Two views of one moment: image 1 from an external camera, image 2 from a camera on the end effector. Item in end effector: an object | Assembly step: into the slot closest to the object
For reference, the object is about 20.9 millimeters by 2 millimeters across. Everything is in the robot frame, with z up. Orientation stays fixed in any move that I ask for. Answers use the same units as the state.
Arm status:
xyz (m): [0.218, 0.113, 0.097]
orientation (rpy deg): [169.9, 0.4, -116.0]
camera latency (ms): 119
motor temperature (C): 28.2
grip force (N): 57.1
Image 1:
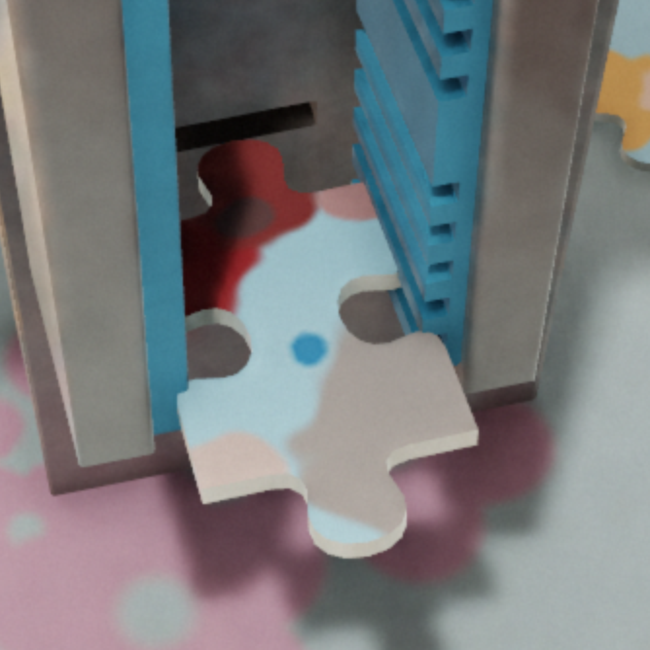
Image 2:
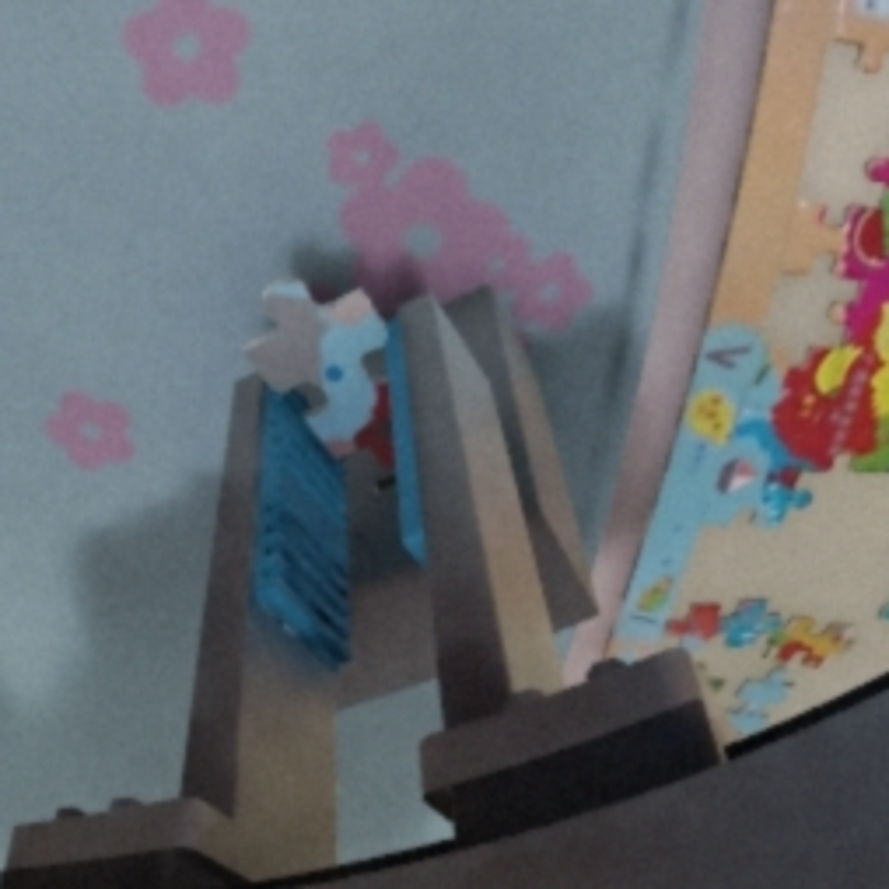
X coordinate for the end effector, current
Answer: 0.218
